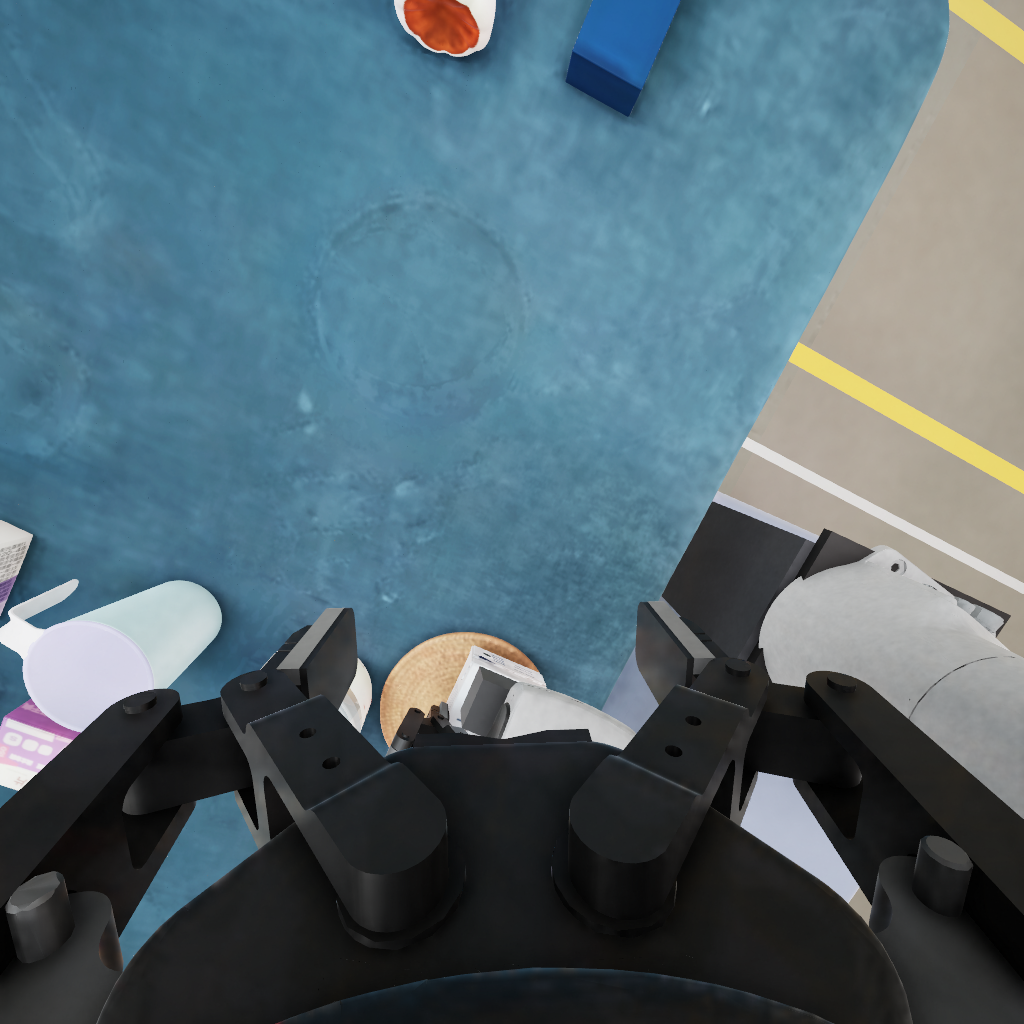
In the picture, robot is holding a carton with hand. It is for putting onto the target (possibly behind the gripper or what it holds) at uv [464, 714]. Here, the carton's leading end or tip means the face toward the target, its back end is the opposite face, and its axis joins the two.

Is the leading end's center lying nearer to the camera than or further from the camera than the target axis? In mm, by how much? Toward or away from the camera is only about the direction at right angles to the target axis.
Nearer, 17.3 mm

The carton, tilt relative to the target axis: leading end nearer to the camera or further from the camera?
Further

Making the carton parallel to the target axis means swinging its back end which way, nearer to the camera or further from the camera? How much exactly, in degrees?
Further, 7 degrees
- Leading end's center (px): [481, 714]
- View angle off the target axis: 35 degrees
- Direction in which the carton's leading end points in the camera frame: [-0.07, -0.08, 0.99]
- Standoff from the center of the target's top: 24.7 mm
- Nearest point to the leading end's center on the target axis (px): [462, 731]
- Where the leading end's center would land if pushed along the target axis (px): [481, 697]
